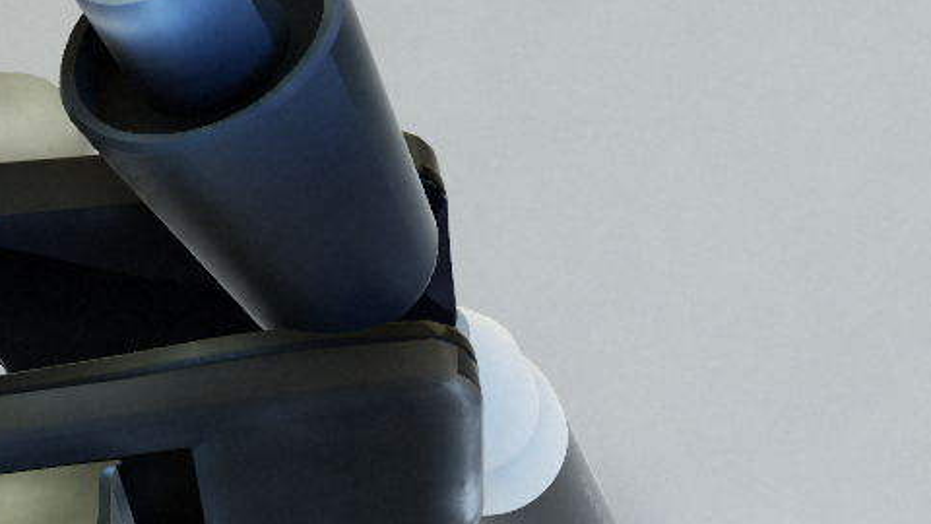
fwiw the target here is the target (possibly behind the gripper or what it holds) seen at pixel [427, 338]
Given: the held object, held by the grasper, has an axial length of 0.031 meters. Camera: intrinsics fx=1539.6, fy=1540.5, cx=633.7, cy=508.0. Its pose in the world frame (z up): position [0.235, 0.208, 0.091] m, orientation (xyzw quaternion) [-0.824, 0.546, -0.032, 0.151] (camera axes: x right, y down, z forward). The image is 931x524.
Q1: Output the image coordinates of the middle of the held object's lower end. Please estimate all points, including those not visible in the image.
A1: (343, 266)
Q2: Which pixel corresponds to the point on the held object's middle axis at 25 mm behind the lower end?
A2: (187, 14)
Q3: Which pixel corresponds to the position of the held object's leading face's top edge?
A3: (357, 185)
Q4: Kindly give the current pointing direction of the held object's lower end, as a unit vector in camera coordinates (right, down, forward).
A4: [0.22, 0.48, 0.85]
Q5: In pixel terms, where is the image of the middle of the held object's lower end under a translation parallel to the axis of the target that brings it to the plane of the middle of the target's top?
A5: (428, 391)
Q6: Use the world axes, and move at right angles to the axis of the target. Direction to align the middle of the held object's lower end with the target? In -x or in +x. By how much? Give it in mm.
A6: +x, 5 mm
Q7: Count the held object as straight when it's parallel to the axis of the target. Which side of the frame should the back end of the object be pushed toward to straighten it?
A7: Right
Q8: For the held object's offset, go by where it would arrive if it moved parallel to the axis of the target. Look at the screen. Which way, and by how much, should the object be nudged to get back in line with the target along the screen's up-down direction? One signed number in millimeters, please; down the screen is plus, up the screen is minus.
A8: -5 mm
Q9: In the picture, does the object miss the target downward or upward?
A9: It misses downward in the picture.
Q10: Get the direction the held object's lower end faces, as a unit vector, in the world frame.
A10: [-0.15, -0.19, -0.97]
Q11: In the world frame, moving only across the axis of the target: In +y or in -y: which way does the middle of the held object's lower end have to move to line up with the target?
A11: +y
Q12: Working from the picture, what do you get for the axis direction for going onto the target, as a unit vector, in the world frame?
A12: [0.00, 0.00, -1.00]
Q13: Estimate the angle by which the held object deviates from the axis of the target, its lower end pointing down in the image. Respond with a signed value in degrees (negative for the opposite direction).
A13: +12.6
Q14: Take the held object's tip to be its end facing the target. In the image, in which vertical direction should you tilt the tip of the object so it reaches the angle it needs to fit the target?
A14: Up
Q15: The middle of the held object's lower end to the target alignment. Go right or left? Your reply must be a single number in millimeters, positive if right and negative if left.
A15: 0
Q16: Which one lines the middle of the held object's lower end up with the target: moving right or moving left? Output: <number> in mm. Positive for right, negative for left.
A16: 0
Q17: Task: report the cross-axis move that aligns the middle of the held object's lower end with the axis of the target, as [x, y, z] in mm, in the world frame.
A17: [4.7, 2.4, 0.0]
